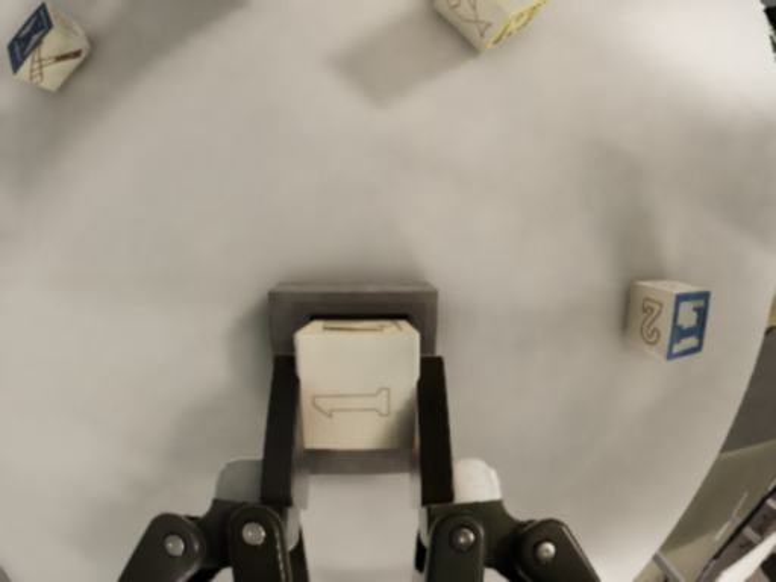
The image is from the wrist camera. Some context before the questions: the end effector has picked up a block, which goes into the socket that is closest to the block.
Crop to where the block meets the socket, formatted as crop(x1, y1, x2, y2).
crop(240, 260, 450, 470)
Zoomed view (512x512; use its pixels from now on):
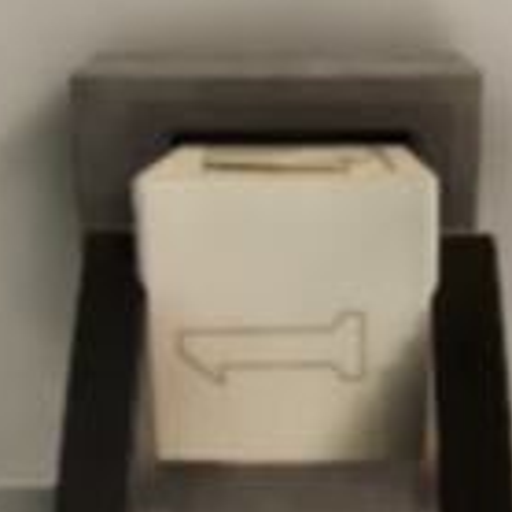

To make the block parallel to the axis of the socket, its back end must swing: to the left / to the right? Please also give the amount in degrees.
right, 1 degree

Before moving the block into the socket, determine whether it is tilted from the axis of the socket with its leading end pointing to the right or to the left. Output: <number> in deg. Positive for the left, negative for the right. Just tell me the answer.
-1

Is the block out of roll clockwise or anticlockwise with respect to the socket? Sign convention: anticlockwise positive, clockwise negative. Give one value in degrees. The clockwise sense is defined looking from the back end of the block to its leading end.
0

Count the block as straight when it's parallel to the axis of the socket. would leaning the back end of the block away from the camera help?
yes

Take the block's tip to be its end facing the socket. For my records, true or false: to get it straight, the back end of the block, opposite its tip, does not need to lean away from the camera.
False

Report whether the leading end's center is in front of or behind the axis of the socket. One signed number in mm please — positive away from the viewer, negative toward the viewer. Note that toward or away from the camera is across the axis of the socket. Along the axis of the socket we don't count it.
-1.7

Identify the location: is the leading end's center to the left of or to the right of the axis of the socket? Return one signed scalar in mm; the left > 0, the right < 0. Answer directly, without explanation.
-0.1

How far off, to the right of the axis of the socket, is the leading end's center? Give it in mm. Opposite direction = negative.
+0.1
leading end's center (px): [292, 259]
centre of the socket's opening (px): [291, 256]
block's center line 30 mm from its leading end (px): [288, 329]
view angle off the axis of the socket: 22 degrees
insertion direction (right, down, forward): [-0.08, -0.17, 0.98]
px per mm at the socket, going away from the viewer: 6.7
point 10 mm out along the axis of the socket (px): [292, 285]
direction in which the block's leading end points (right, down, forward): [-0.06, -0.02, 1.00]
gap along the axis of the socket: 5.2 mm
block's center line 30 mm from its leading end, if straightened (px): [294, 371]
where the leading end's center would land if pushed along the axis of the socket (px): [292, 245]
